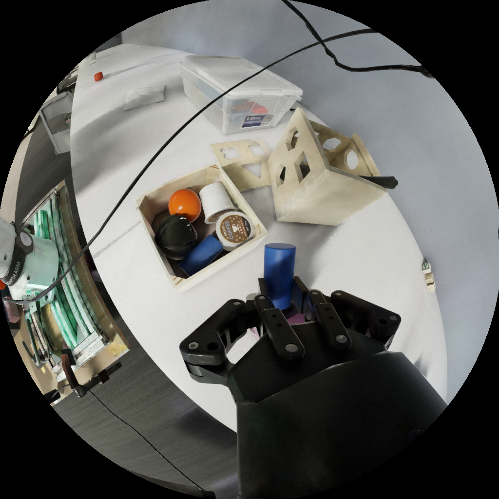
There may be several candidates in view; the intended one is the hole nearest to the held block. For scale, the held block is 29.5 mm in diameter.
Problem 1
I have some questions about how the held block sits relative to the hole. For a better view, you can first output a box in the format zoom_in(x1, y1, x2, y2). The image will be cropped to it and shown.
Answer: zoom_in(220, 240, 340, 360)
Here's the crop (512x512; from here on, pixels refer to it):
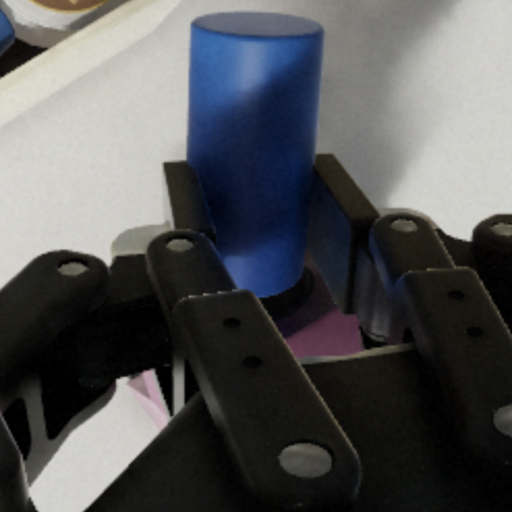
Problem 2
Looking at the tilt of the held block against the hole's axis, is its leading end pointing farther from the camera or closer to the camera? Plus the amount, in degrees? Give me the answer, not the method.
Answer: 1.4° farther
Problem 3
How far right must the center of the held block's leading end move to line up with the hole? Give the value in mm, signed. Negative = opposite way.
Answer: 0.2
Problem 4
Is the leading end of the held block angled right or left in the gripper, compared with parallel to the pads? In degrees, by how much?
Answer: 2.5° left
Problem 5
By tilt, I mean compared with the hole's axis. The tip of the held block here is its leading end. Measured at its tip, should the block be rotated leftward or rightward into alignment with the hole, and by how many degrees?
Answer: Rightward, 15.0°
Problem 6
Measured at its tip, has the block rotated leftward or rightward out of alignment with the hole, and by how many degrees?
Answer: Leftward, 15.0°
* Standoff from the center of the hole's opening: 8.3 mm
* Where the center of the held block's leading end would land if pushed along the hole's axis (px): (248,295)
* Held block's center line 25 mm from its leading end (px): (249,173)
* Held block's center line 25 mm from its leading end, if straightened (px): (221,175)
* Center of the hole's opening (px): (248,291)
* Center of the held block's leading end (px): (242,267)
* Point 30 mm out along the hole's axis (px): (224,185)
